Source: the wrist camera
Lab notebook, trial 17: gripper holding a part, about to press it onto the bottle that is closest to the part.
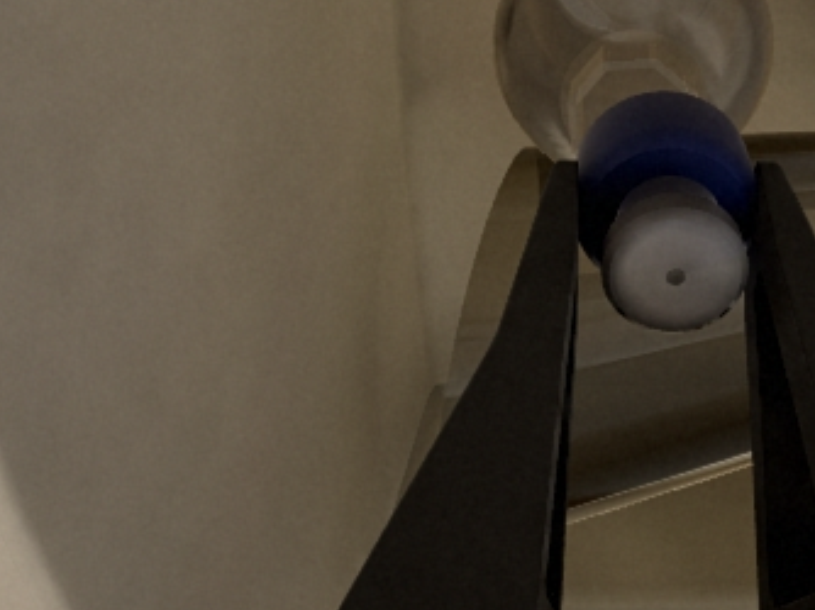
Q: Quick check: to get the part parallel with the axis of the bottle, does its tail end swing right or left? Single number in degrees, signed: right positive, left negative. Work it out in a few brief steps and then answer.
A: Leading end at (662, 172)
30 mm back along its center line: (675, 277)
If it were straight, that would be at (669, 258)
The difference has a component of 5.0 px right
At about 8.15 px/mm, that's 5.0 / 8.15 = 0.6 mm
Its tail end leans asin(0.6 / 30) = 1° that way, so its leading end points left
Final answer: -1
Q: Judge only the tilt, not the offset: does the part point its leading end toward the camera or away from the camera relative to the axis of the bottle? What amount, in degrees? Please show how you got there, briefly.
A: Leading end at (662, 172)
30 mm back along its center line: (675, 277)
If it were straight, that would be at (669, 258)
The difference has a component of 20.0 px away from the camera
At about 7.31 px/mm, that's 20.0 / 7.31 = 2.7 mm
Its tail end leans asin(2.7 / 30) = 5° that way, so its leading end points toward the camera
Final answer: 5 deg toward
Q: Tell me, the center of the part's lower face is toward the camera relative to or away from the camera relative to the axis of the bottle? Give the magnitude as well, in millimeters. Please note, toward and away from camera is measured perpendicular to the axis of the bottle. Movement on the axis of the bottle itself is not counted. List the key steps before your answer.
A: Leading end at (662, 172), bottle at (634, 123)
Gap along the axis ≈ 3.3 mm
Pushed straight on, it lands at (661, 165)
Its miss has a component of 43.9 px away from the camera
Scale that way ≈ 6.19 px/mm
Offset = 43.9 / 6.19 = 7.1 mm
Final answer: 7.1 mm away
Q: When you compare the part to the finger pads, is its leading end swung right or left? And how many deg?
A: 0 deg
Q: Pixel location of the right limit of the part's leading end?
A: (748, 167)
